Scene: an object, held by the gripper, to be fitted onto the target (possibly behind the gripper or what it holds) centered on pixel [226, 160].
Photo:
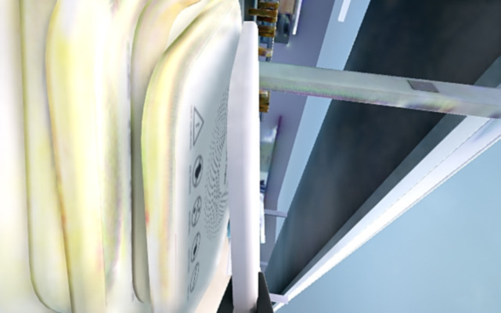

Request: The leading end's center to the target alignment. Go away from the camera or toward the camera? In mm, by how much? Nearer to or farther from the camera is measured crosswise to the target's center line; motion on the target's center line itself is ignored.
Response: Can't tell exactly from this view: somewhere between 19.0 mm toward and 5.0 mm away. A closer look or another angle would help.
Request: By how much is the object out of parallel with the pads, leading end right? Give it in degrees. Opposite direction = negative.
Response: -90
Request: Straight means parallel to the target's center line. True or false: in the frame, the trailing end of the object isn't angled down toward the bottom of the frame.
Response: True
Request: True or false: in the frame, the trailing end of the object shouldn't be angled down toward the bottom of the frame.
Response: False
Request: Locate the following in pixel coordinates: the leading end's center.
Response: (248, 179)
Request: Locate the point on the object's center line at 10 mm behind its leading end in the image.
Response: (258, 179)
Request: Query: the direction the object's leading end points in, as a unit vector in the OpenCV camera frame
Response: [-1.00, 0.01, 0.05]
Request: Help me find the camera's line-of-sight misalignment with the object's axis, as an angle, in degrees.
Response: 87°
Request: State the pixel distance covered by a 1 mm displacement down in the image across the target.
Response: 1.0
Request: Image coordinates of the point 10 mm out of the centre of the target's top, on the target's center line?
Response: (237, 161)
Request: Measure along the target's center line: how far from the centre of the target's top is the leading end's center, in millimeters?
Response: 22.6 mm
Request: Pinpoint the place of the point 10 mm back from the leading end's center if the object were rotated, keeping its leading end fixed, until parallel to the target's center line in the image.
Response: (258, 180)
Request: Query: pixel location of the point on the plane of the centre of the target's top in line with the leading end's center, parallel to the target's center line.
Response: (224, 176)
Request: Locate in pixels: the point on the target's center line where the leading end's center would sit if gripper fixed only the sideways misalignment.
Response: (250, 163)
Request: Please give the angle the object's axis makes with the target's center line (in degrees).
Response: 8°
